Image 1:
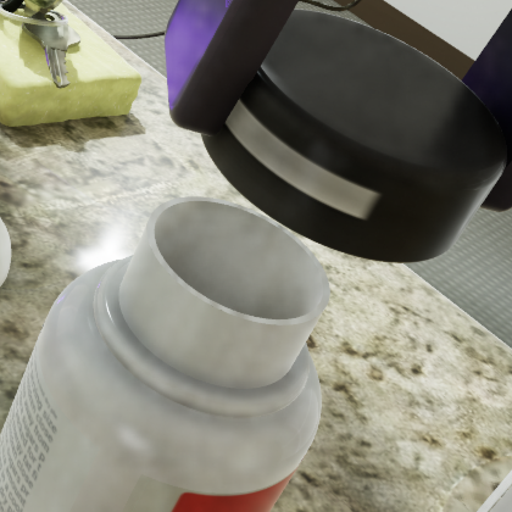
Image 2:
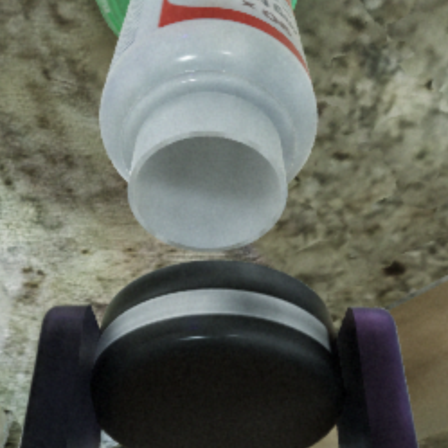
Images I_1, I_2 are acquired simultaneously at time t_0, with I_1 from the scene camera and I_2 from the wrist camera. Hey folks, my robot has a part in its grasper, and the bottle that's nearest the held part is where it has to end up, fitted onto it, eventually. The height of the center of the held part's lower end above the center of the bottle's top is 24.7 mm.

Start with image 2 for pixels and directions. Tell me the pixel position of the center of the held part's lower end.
(217, 333)

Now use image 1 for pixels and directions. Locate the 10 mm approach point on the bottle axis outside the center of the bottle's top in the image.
(265, 207)

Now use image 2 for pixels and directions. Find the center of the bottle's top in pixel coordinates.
(207, 196)

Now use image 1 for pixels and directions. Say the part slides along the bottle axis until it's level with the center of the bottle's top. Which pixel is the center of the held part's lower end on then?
(260, 298)

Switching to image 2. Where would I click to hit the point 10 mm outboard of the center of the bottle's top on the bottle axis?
(207, 232)

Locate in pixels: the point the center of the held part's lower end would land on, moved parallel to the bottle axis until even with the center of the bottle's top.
(216, 232)

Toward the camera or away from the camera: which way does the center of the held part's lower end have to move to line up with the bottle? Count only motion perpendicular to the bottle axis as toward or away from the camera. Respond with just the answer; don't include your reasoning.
toward

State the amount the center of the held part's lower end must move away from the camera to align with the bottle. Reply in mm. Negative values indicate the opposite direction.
-9.9

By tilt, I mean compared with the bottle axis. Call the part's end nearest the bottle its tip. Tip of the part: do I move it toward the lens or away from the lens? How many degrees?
Away from the lens, 2°

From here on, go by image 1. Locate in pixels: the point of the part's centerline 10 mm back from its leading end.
(361, 110)

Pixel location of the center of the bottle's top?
(240, 256)

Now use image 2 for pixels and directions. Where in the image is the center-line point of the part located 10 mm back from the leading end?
(216, 388)

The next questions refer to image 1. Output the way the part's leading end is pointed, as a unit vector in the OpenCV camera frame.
[-0.35, 0.74, 0.57]

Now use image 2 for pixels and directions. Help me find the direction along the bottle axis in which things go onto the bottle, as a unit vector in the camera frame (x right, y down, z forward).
[-0.02, -0.58, 0.82]

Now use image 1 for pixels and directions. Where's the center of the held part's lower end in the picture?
(330, 168)

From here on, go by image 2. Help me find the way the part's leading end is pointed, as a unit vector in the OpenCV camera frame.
[0.00, -0.61, 0.79]
